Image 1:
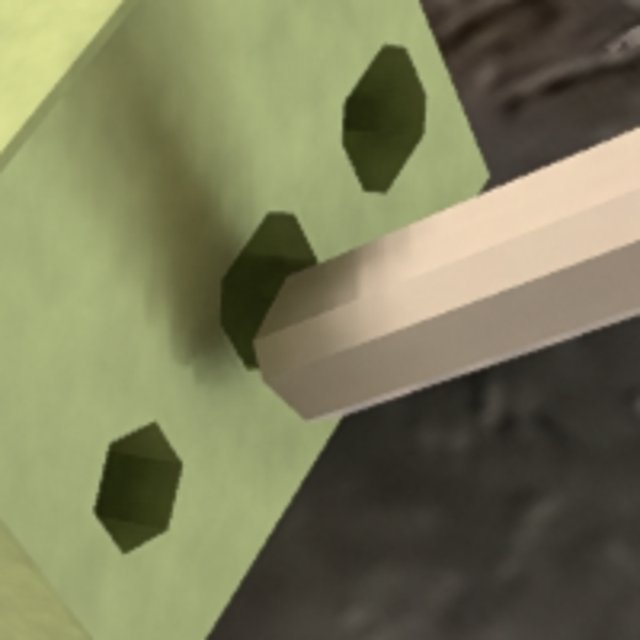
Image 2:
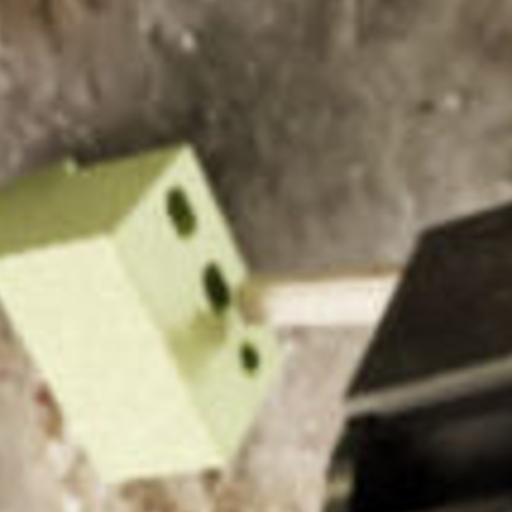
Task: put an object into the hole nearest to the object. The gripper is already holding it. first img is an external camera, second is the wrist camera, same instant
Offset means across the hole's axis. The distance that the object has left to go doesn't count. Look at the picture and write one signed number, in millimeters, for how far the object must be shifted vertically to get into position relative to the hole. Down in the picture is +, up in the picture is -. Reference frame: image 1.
-4 mm
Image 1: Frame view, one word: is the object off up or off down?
down
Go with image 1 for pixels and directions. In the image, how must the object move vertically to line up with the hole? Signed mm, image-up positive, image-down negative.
+4 mm
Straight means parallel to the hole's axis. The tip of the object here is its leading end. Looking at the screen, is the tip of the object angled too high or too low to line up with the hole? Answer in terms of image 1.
Too low
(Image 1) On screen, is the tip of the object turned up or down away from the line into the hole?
down
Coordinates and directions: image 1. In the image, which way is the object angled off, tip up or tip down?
Tip down
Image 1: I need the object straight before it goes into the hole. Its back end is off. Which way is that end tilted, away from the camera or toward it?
Toward the camera.
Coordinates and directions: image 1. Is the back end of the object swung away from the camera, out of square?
No
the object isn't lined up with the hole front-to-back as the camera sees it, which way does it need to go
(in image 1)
back, away from the camera
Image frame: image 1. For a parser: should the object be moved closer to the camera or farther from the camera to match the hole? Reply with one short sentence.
It should be moved farther from the camera.
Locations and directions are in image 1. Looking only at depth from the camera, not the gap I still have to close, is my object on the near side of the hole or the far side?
It's on the near side.
